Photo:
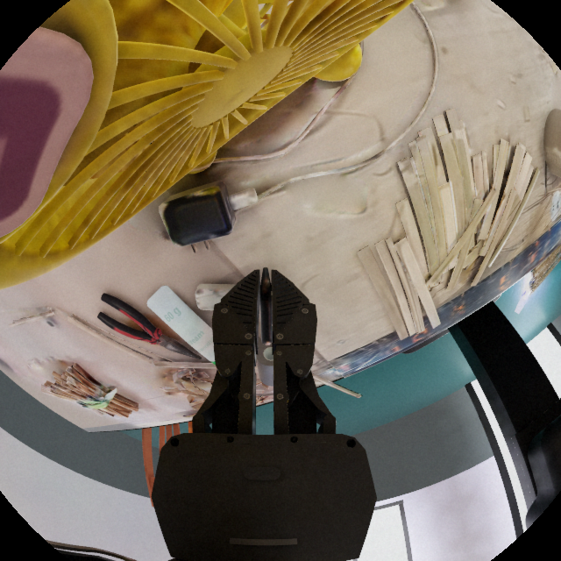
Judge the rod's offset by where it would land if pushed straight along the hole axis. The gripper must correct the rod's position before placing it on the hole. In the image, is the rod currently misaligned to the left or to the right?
To the left

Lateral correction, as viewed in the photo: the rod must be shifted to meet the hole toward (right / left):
Right

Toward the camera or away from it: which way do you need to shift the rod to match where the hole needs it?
Away

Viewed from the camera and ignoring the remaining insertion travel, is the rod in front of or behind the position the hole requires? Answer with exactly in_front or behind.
in_front

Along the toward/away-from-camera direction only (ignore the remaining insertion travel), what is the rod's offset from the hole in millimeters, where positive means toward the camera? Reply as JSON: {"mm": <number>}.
{"mm": 8.4}

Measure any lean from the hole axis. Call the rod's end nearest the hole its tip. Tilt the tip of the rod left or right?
Right

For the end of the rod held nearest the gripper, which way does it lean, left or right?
right

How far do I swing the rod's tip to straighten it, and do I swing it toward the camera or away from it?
11°, away from the camera

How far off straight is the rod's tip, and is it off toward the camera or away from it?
11°, toward the camera

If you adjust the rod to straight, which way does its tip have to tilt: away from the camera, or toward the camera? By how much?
Away from the camera, 11 degrees
